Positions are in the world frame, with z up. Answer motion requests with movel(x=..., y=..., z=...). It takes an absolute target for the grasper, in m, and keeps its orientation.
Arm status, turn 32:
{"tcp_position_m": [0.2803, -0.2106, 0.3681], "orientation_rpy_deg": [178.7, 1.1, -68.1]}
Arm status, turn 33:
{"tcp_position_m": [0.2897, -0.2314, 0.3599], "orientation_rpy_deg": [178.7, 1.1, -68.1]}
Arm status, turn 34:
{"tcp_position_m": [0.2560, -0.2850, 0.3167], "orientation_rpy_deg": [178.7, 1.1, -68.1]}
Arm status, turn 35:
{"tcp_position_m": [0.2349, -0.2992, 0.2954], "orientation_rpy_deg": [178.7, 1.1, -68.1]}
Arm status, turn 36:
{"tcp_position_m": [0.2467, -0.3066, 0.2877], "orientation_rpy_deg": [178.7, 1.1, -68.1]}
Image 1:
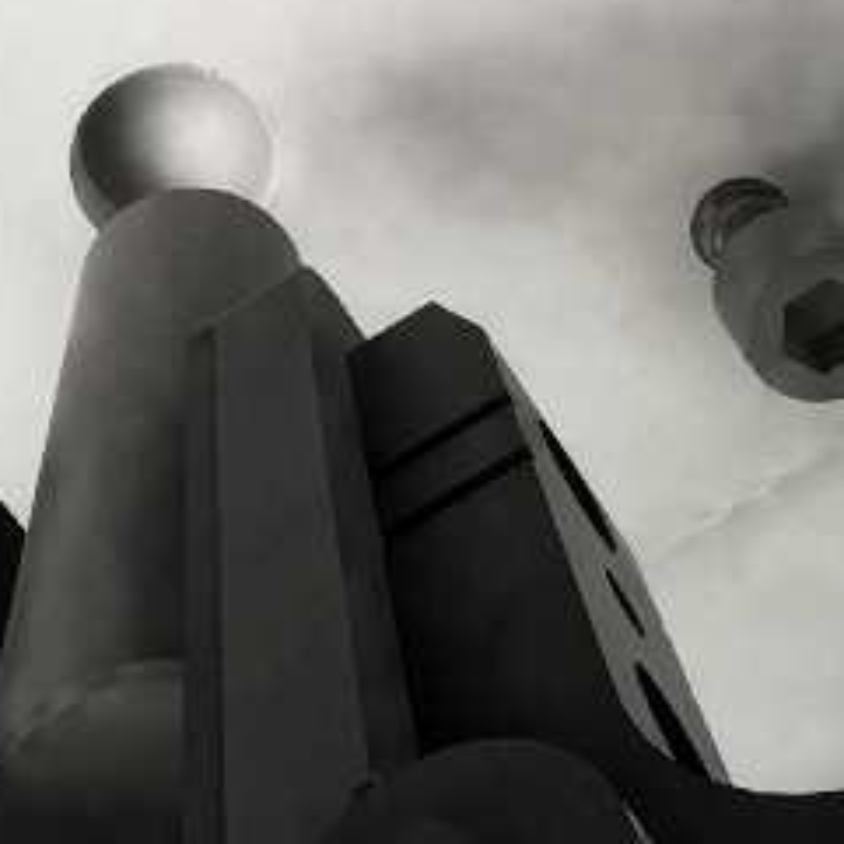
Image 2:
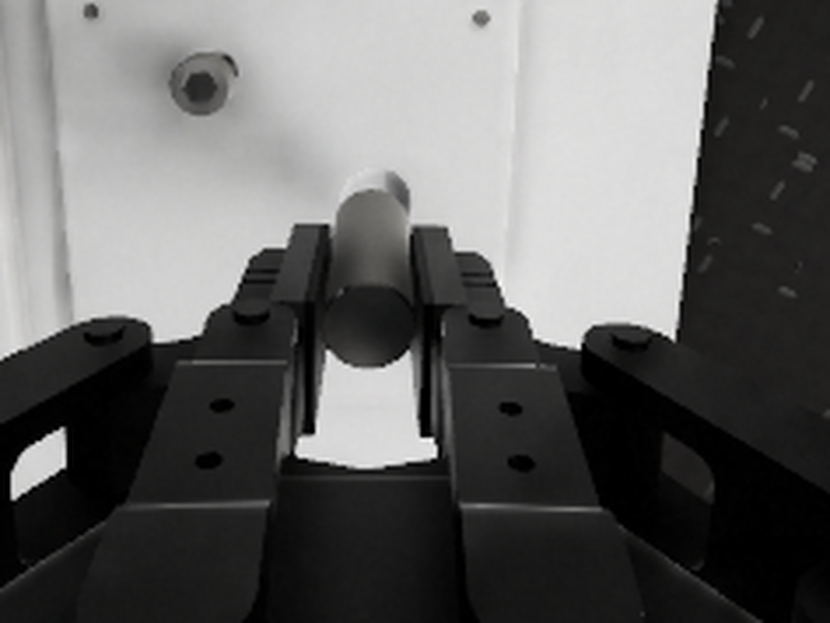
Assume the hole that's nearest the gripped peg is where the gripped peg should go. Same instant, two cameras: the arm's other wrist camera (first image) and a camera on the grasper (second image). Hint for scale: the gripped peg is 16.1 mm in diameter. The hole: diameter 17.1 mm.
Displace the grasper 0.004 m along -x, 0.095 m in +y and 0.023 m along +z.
movel(x=0.2427, y=-0.2116, z=0.3107)
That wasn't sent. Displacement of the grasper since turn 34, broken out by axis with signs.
[-0.0093, -0.0216, -0.0290]
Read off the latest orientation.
[178.7, 1.1, -68.1]
